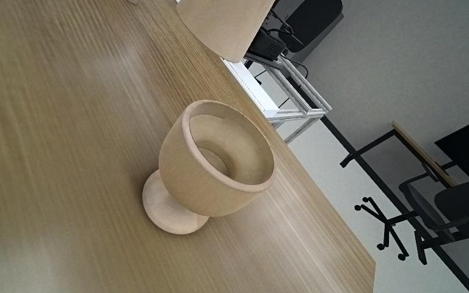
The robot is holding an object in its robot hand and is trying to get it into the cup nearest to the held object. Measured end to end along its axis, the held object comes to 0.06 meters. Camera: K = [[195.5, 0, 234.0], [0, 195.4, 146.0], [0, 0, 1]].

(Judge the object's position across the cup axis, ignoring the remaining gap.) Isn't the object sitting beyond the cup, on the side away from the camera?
Yes
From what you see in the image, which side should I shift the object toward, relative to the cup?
The right
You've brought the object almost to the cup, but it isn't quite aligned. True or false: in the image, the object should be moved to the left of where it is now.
False
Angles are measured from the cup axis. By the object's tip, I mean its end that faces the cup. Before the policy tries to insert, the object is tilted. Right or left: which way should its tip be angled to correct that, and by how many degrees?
Right, 4 degrees
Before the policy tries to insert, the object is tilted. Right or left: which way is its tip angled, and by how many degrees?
Left, 4 degrees
